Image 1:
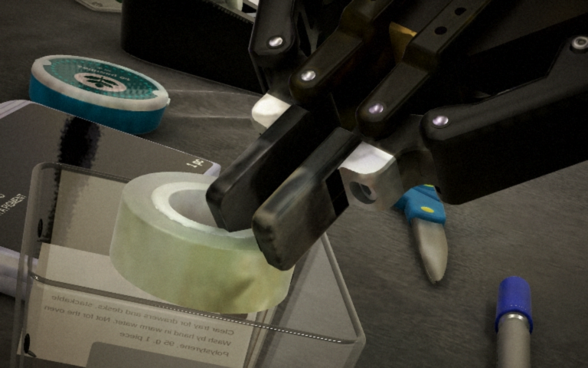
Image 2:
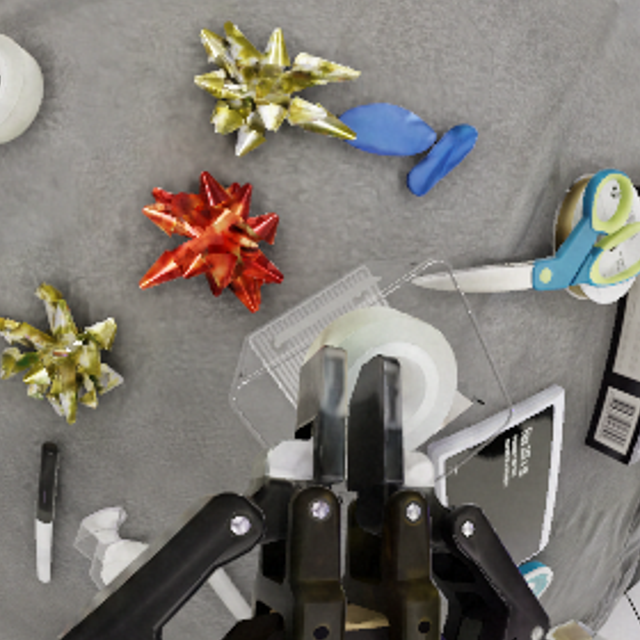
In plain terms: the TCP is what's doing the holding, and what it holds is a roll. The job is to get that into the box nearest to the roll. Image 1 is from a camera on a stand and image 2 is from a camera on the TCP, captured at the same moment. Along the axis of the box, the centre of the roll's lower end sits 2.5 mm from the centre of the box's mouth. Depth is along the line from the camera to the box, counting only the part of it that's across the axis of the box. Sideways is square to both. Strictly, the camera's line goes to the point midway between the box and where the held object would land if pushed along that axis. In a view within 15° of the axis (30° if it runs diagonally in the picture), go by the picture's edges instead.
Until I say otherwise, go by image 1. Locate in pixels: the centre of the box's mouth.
(190, 244)

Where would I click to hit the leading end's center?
(199, 270)

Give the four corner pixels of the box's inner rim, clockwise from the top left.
(41, 159), (317, 220), (363, 343), (27, 275)

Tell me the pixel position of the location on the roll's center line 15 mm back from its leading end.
(210, 223)

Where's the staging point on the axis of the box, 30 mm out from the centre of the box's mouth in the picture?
(214, 153)

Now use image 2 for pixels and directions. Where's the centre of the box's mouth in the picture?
(396, 416)

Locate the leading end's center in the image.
(369, 375)

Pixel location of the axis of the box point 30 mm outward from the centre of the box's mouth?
(431, 452)

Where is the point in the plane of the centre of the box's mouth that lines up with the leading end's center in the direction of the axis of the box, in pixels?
(367, 372)

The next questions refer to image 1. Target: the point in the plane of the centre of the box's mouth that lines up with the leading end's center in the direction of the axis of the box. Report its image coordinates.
(197, 278)

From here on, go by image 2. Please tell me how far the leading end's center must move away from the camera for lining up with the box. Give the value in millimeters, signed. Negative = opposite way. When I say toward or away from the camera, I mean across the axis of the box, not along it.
+25.2

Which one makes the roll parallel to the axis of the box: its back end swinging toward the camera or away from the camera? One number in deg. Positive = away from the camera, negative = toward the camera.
+2

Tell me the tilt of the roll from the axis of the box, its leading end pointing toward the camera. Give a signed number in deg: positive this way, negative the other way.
-2
